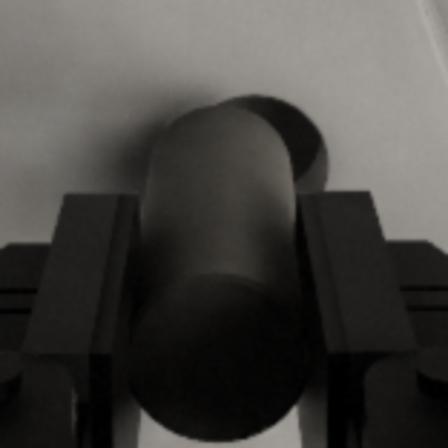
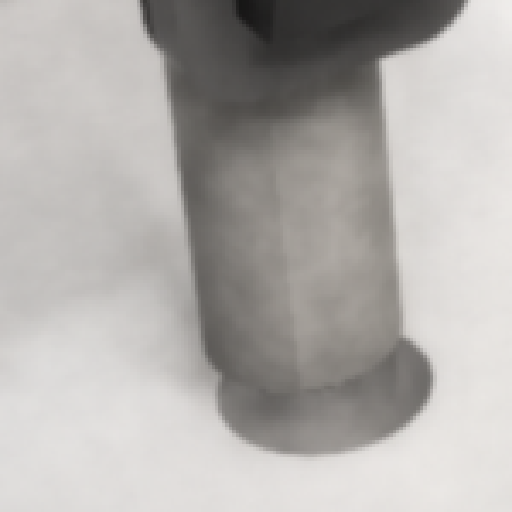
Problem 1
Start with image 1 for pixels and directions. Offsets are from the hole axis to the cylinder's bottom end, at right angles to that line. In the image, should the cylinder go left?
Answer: No
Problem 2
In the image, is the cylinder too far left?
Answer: Yes
